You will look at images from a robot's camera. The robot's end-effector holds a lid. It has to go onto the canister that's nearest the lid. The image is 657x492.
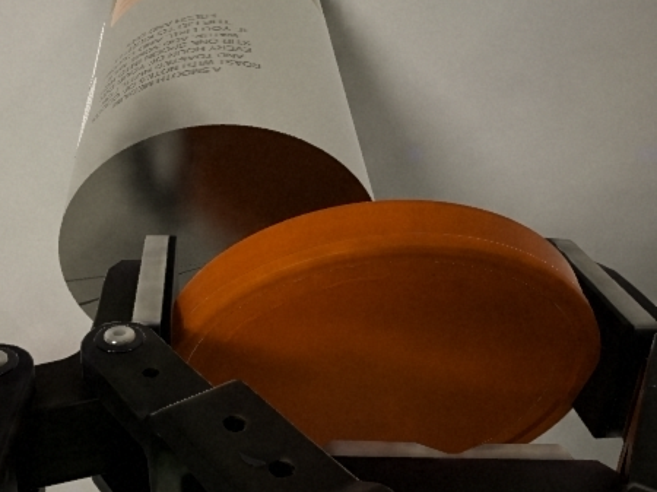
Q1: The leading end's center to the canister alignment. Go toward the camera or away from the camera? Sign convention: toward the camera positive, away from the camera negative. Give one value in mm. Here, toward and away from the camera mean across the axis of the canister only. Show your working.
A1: Leading end at (365, 348), canister at (219, 261)
Gap along the axis ≈ 31.8 mm
Pushed straight on, it lands at (341, 237)
Its miss has a component of 10.4 px toward the camera
Scale that way ≈ 3.36 px/mm
Offset = 10.4 / 3.36 = 3.1 mm
Answer: -3.1

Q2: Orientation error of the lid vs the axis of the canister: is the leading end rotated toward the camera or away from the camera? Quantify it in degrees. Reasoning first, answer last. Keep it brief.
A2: If it were straight, the lid would be seen about 50° from end-on
It's seen about 55° from end-on
Its back end leans 55 - 50 = 5° away from the camera, so its leading end points toward the camera
Answer: toward, 5°
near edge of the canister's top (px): (194, 125)
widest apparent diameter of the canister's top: 326 px
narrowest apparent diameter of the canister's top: 241 px
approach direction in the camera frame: [0.01, -0.66, 0.75]
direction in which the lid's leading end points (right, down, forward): [0.00, -0.72, 0.70]
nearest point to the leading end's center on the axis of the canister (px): (222, 372)
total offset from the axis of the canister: 27.4 mm
